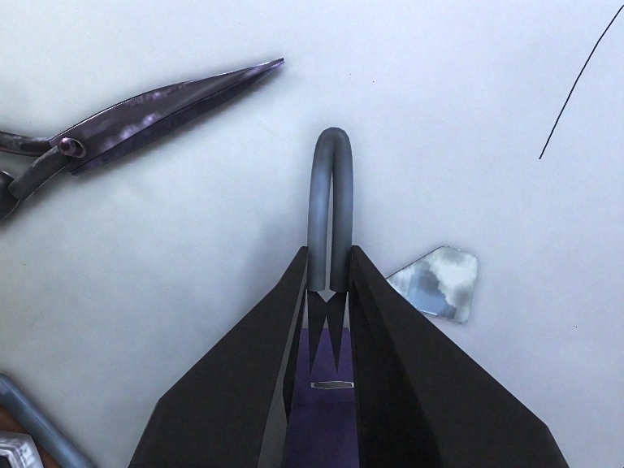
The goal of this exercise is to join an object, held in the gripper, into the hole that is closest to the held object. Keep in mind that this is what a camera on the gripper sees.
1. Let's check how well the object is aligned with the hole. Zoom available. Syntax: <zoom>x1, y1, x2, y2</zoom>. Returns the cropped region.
<zoom>240, 260, 400, 420</zoom>
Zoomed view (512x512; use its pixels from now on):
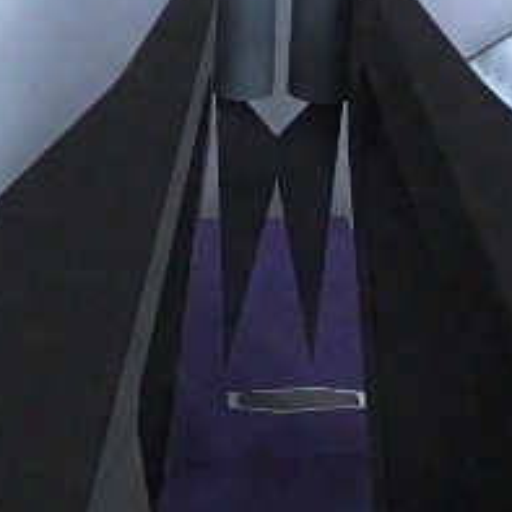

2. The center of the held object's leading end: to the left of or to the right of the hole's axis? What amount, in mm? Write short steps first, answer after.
Leading end at (268, 369), hole at (298, 399)
Gap along the axis ≈ 2.6 mm
Pushed straight in, it lands at (267, 386)
Its miss has a component of 30.9 px to the left
Scale that way ≈ 6.9 px/mm
Offset = 30.9 / 6.9 = 4.5 mm
So: Left, 4.5 mm

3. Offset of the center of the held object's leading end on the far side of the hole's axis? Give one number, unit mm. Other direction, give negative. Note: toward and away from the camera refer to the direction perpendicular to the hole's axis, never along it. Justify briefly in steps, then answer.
Leading end at (268, 369), hole at (298, 399)
Gap along the axis ≈ 2.6 mm
Pushed straight in, it lands at (267, 386)
Its miss has a component of 10.5 px further from the camera
Scale that way ≈ 4.96 px/mm
Offset = 10.5 / 4.96 = 2.1 mm
So: 2.1

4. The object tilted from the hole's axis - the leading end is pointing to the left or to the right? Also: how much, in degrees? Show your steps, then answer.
Leading end at (268, 369)
50 mm back along its center line: (282, 36)
If it were straight, that would be at (281, 38)
The difference has a component of 0.6 px to the right
At about 7.16 px/mm, that's 0.6 / 7.16 = 0.1 mm
Its tail end leans asin(0.1 / 50) = 0° that way
So: 0°

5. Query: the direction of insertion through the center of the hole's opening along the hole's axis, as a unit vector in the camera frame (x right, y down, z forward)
[-0.03, 0.99, 0.12]

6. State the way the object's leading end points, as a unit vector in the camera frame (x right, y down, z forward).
[-0.04, 0.99, 0.09]
